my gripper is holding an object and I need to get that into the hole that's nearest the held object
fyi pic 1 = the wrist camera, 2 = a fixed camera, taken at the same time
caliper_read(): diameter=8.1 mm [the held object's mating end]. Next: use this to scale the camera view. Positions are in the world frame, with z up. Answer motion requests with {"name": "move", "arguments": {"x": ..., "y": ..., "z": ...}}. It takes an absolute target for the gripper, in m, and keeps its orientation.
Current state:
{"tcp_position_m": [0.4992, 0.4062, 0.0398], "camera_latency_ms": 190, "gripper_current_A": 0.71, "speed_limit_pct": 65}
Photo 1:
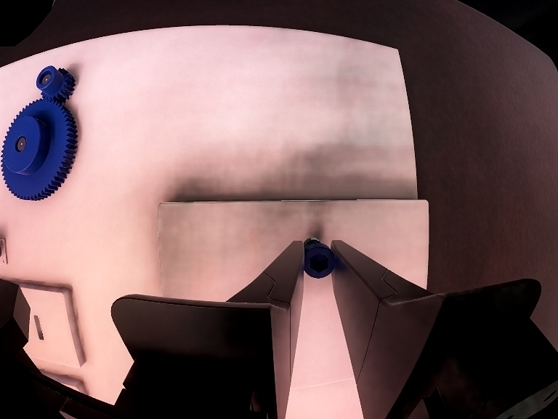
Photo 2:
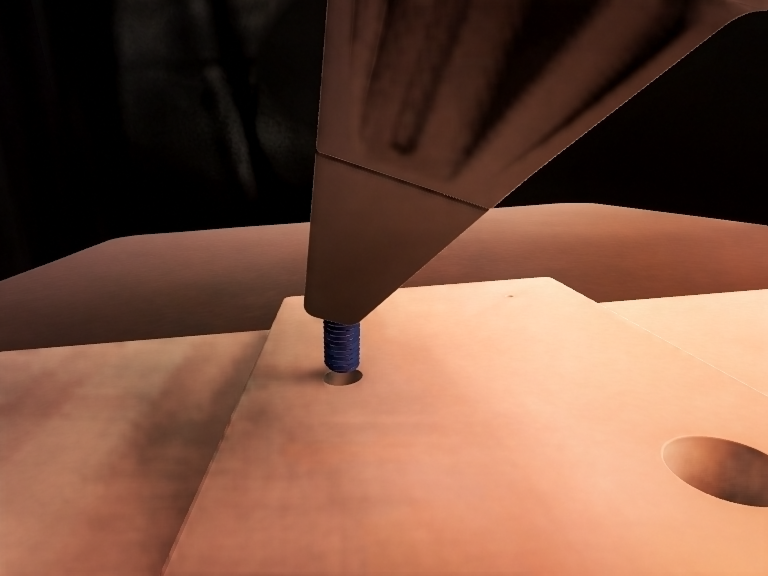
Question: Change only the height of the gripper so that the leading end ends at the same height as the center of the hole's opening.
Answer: {"name": "move", "arguments": {"x": 0.4992, "y": 0.4062, "z": 0.0364}}
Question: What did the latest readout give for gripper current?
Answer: 0.71 A
